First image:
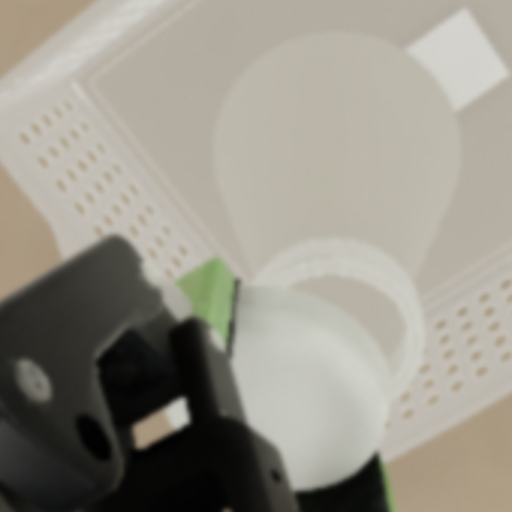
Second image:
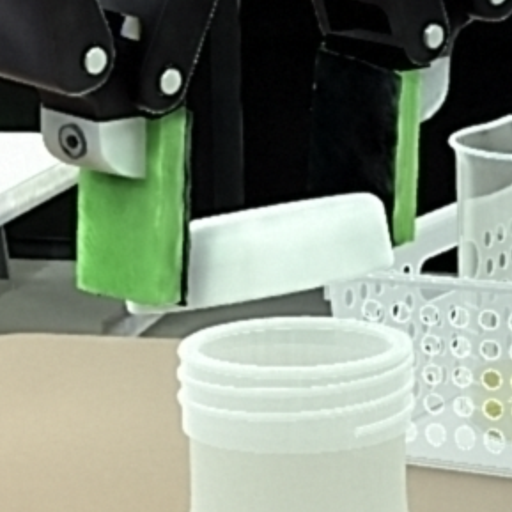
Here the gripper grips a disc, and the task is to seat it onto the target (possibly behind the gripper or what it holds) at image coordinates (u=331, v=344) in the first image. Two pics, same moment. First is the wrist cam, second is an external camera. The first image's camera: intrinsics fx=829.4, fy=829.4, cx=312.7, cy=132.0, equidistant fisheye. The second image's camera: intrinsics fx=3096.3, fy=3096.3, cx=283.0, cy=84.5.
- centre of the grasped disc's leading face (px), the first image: (281, 376)
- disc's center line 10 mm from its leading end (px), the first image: (270, 403)
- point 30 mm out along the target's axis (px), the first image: (329, 415)
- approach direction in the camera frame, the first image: [0.04, -0.27, 0.96]
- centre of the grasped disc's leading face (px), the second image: (261, 289)
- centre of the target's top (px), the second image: (295, 342)
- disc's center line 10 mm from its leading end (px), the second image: (252, 239)
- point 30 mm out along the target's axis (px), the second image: (292, 188)
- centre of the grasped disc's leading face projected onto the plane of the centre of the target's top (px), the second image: (262, 330)
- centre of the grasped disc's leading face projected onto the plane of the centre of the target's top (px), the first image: (283, 358)

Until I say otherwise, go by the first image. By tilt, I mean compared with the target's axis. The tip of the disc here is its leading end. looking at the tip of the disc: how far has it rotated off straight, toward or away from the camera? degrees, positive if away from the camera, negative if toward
-8°

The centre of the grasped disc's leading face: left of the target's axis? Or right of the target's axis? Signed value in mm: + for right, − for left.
-11.4

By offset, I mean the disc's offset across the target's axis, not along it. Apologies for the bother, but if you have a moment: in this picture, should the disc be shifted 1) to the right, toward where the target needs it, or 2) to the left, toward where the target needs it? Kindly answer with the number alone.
1

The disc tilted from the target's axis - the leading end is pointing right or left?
right

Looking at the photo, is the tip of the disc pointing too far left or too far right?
It's pointing too far right.

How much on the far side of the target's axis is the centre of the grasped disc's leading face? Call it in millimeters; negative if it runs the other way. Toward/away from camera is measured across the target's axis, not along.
5.2

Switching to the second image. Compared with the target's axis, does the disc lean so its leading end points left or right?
right

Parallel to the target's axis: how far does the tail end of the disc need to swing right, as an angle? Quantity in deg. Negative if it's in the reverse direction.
9

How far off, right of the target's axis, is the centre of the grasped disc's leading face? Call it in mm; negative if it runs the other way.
-6.3
